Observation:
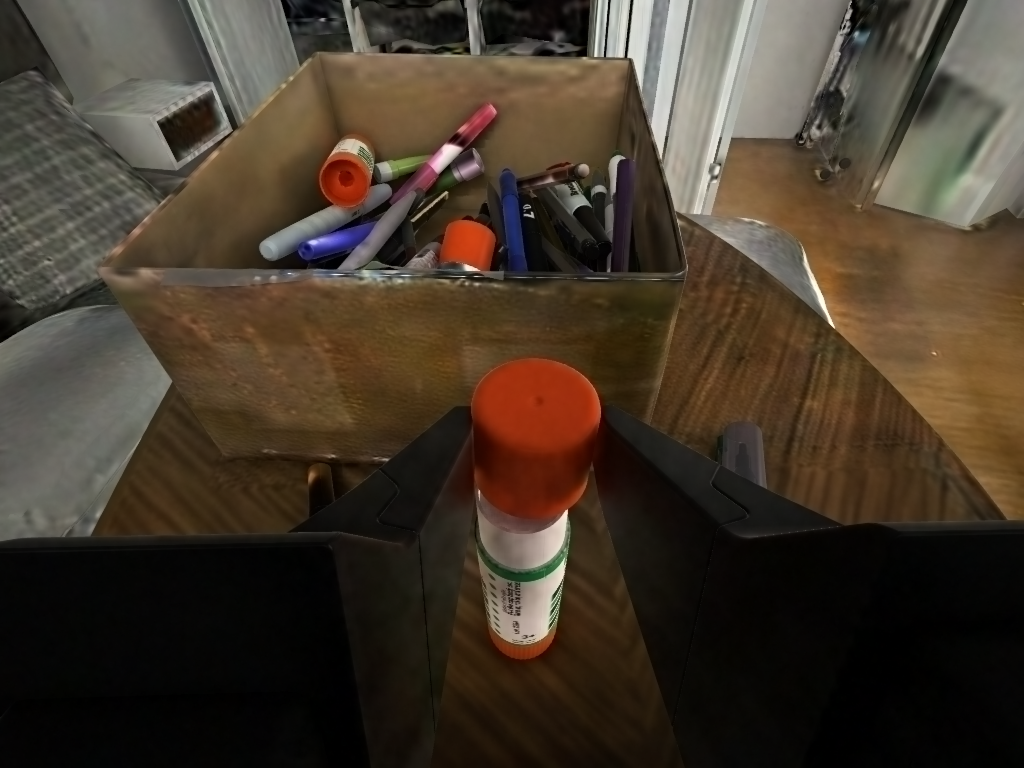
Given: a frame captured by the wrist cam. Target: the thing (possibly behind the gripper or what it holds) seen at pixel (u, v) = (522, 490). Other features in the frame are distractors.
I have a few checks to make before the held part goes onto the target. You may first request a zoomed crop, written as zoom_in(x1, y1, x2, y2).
zoom_in(440, 330, 700, 590)
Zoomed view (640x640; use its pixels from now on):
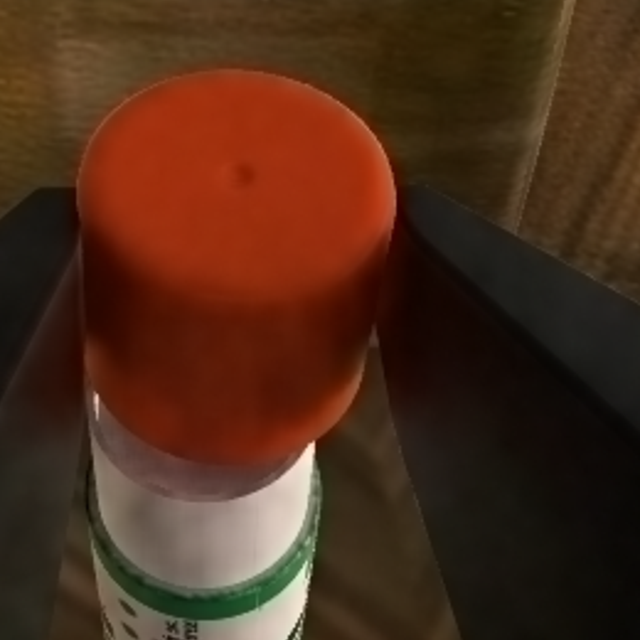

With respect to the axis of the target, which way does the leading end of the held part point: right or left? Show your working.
Leading end at (224, 340)
20 mm back along its center line: (235, 199)
If it were straight, that would be at (227, 203)
The difference has a component of 7.9 px right
At about 12.41 px/mm, that's 7.9 / 12.41 = 0.6 mm
Its top leans asin(0.6 / 20) = 2° that way, so its leading end points left
Answer: Left

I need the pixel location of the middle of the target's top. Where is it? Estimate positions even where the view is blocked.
(202, 394)

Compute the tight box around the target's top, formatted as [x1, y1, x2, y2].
[85, 296, 320, 503]

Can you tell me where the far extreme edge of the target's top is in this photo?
(204, 296)

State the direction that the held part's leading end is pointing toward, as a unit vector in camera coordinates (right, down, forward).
[-0.02, 0.69, 0.73]

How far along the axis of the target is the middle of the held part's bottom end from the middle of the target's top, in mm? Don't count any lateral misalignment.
10.3 mm

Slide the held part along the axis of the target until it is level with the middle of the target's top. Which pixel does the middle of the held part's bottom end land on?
(222, 398)
